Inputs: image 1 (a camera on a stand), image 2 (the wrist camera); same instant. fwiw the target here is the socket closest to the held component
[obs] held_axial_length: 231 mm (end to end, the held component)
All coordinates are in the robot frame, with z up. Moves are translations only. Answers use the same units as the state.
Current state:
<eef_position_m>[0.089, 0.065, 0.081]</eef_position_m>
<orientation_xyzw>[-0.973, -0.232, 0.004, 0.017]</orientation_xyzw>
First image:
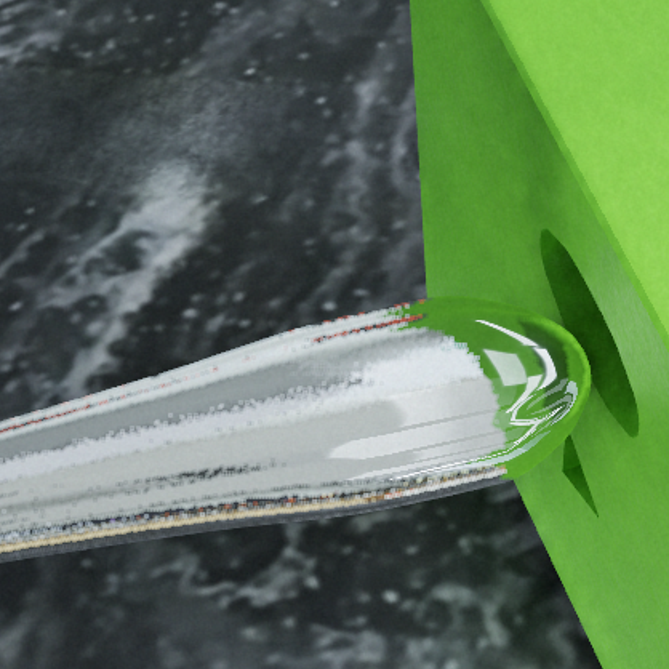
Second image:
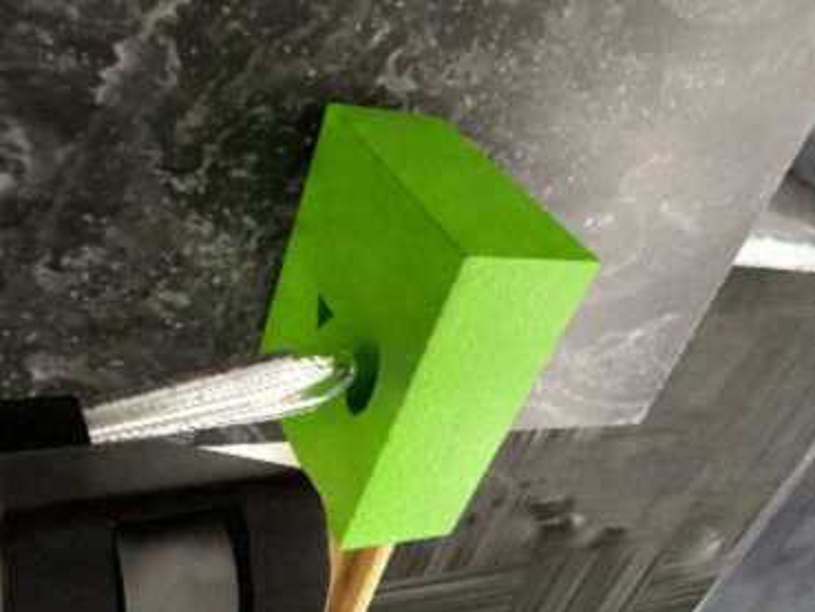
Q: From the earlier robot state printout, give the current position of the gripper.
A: [0.089, 0.065, 0.081]
